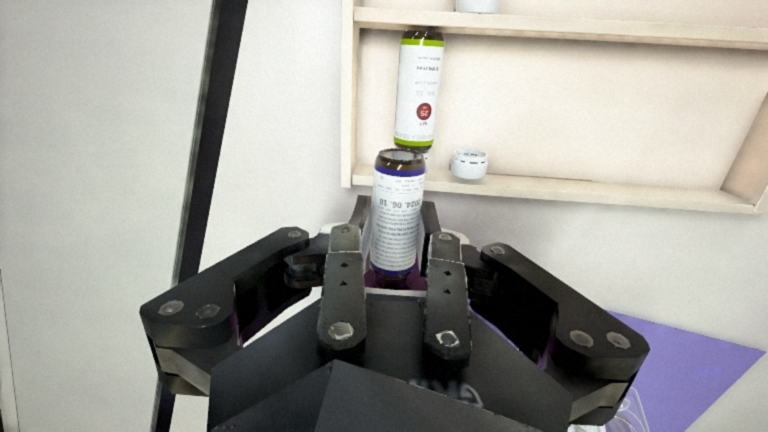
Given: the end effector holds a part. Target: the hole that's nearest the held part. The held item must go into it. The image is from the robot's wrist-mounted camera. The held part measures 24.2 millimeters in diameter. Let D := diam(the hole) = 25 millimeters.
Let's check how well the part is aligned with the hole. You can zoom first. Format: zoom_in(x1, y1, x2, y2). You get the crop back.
zoom_in(270, 130, 520, 380)
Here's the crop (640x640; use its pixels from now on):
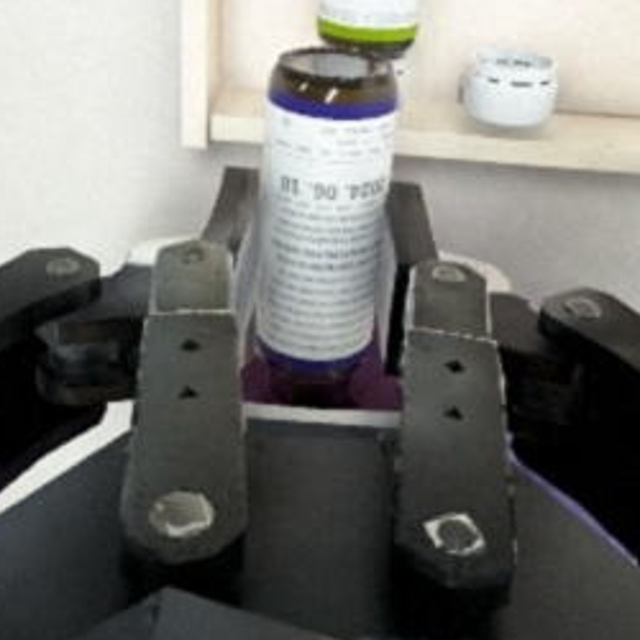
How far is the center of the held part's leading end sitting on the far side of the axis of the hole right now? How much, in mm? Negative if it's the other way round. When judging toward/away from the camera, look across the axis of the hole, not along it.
9
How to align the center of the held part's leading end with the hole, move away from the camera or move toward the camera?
Toward
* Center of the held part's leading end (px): x=308, y=381
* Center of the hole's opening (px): x=307, y=421
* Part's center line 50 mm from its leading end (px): x=327, y=164
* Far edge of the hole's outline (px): x=309, y=385
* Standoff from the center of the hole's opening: 4 mm
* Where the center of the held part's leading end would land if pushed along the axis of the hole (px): x=307, y=395
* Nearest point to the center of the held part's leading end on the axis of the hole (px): x=308, y=406
